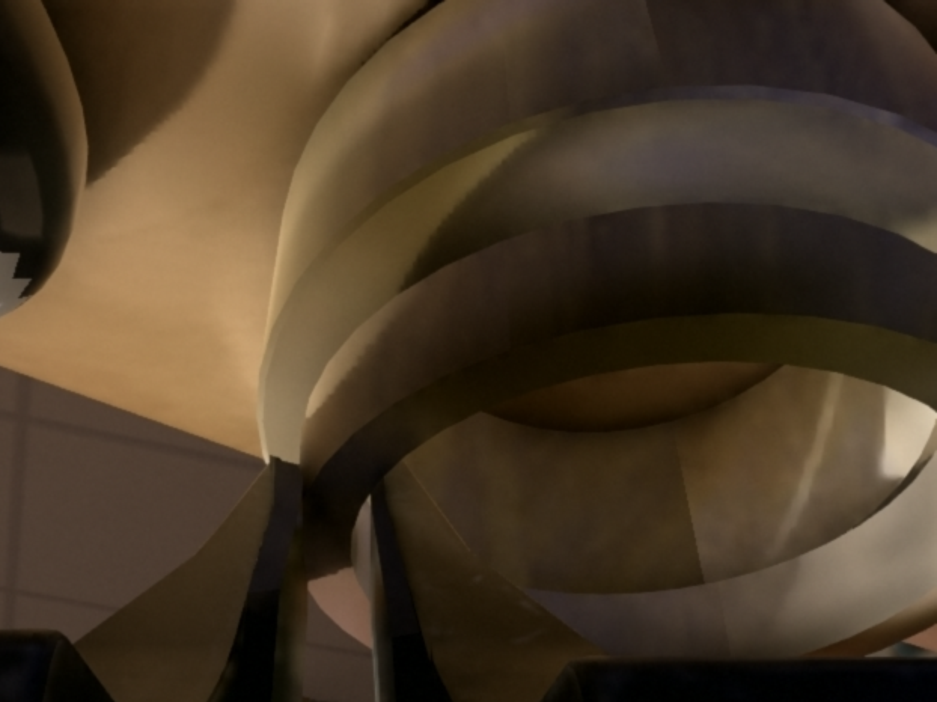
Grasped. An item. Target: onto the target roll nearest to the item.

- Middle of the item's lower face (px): [639, 458]
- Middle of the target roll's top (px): [642, 441]
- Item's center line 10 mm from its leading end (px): [649, 522]
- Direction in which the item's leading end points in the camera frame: [0.02, -0.81, 0.59]
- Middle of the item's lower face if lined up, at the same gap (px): [650, 483]
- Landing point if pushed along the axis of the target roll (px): [632, 415]
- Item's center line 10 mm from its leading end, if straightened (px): [649, 516]
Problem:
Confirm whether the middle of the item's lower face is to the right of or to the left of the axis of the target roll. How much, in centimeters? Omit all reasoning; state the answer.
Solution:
0.08 cm left
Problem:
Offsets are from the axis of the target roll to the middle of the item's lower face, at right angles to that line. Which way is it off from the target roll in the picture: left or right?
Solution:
Left
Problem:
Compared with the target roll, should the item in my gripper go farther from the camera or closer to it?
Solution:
It should go farther from the camera.
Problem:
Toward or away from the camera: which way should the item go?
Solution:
Away from the camera
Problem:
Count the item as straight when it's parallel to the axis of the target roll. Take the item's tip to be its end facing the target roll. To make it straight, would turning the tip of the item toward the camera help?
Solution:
No
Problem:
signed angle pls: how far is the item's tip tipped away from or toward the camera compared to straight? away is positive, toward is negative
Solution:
-7°
